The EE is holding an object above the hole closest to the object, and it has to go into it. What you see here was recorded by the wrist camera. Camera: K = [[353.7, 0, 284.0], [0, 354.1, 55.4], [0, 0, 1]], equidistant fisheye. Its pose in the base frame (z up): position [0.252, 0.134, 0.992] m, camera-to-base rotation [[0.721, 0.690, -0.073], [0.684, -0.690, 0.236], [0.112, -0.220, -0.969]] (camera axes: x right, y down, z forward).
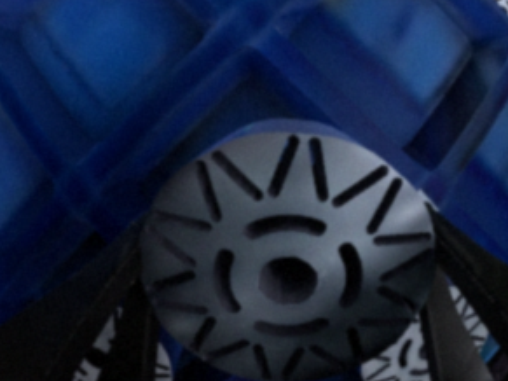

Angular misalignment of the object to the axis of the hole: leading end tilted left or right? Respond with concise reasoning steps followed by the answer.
Leading end at (286, 223)
30 mm back along its center line: (287, 262)
If it were straight, that would be at (300, 250)
The difference has a component of 12.5 px left
At about 3.75 px/mm, that's 12.5 / 3.75 = 3.3 mm
Its tail end leans asin(3.3 / 30) = 6° that way, so its leading end points right
=> Right

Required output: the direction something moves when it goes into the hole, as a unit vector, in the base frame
[0.00, 0.00, -1.00]

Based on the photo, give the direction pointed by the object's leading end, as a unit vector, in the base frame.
[0.00, 0.16, -0.99]

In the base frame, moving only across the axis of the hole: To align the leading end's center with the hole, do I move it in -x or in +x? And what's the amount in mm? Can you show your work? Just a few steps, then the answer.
Move right ≈ -9.7 mm, along [0.73, 0.69, 0.00]
Move down in the image ≈ -0.7 mm, along [0.69, -0.73, 0.00]
x: -9.7 × 0.73 + -0.7 × 0.69 = -7.6 mm
=> 7.6 mm -x

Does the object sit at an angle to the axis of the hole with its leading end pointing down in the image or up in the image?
Up

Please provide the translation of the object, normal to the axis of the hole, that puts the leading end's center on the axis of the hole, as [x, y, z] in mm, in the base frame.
[-7.5, -6.2, 0.0]
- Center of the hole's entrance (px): (255, 204)
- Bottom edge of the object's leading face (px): (286, 309)
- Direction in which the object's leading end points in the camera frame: [0.00, 0.10, 0.99]
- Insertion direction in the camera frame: [-0.11, 0.22, 0.97]

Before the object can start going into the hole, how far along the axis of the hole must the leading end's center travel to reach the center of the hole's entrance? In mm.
Unclear when looking along the axis: about 21 to 38 mm. A side view would help.
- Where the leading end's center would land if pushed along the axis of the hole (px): (278, 206)
